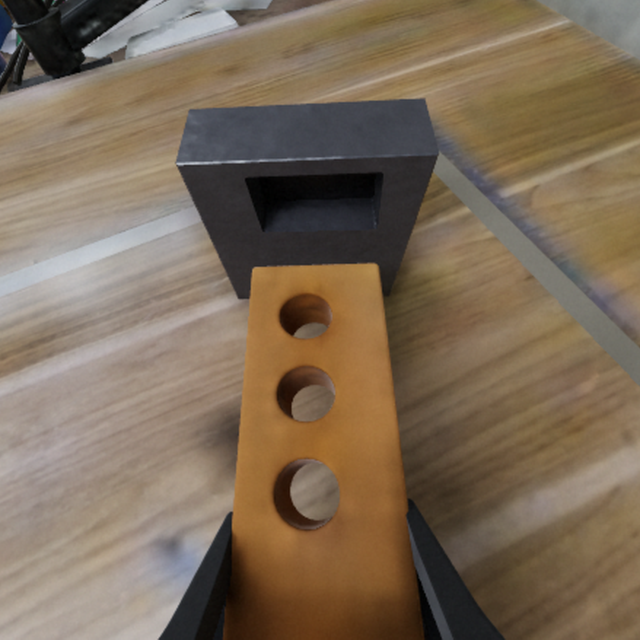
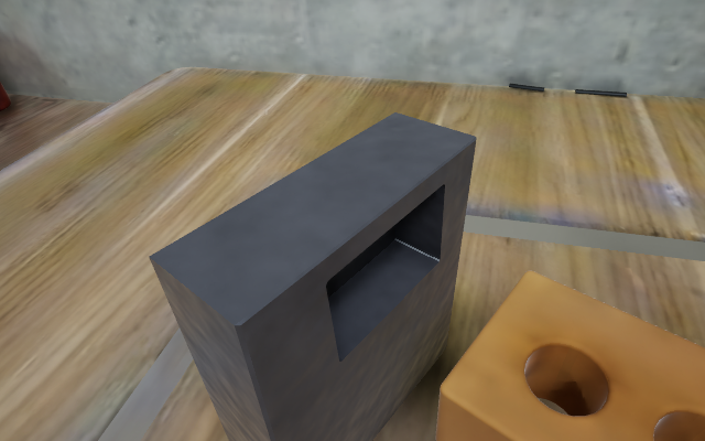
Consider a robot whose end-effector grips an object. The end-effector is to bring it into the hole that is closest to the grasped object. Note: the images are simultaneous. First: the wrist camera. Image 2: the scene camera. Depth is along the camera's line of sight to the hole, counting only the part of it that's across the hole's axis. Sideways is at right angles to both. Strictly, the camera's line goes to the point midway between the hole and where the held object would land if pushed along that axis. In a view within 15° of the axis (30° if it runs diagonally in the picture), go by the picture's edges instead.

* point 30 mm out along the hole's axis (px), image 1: [317, 262]
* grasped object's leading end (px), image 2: [481, 350]
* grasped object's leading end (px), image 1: [318, 282]
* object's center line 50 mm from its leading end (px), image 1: [320, 401]
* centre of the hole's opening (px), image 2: [394, 269]
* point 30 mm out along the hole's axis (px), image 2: [484, 317]
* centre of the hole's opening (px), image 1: [316, 205]
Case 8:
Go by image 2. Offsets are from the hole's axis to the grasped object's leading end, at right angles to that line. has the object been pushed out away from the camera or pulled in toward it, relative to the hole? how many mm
pushed out away from the camera, 11 mm
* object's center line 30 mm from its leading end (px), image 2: [590, 414]
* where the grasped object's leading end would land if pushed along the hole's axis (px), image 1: [317, 225]
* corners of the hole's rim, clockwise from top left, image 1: [244, 177], [388, 172], [377, 229], [258, 232]
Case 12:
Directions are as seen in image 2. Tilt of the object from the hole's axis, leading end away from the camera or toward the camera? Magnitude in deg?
0 deg
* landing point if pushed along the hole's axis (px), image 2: [393, 299]
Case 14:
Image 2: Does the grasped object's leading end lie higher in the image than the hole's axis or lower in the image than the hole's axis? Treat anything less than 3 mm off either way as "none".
lower
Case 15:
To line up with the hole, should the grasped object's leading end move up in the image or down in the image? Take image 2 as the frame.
up
